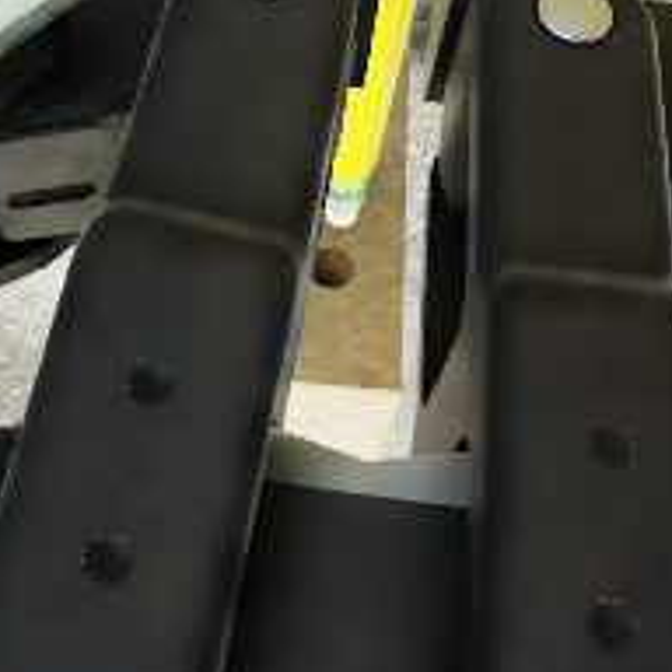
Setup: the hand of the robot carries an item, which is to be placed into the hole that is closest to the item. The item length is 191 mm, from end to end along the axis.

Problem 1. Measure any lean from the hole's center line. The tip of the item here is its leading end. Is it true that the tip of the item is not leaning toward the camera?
Yes
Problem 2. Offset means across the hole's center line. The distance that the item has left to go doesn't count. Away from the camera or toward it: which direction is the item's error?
Away from the camera.
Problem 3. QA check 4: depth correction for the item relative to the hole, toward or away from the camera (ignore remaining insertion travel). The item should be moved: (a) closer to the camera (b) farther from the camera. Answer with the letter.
a
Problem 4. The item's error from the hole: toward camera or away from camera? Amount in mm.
Away from camera, 3.1 mm.
